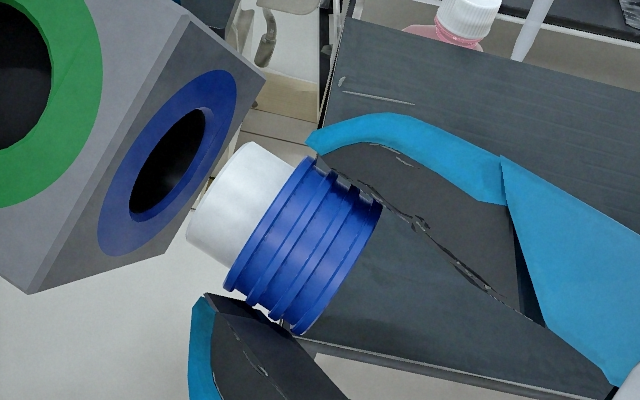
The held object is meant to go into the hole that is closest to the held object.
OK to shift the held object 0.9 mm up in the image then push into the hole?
Not yet. That move goes the wrong way. Tilt the held object's rear end 6.5 deg closer to the camera, pivoting on its leading end. Move the held object 0.9 mm down in the image. Then push it straight in.
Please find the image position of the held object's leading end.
[218, 189]
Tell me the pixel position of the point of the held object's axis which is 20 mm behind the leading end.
[281, 230]
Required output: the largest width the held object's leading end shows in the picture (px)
120
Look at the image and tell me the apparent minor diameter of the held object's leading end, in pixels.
18
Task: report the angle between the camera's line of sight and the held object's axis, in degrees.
81.6
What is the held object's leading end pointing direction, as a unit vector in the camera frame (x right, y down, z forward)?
[-0.84, -0.54, -0.02]
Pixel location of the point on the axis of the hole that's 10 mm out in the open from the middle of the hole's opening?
[204, 185]
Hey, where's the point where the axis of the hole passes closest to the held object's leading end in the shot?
[216, 192]
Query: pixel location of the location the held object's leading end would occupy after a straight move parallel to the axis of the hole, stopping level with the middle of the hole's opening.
[176, 163]
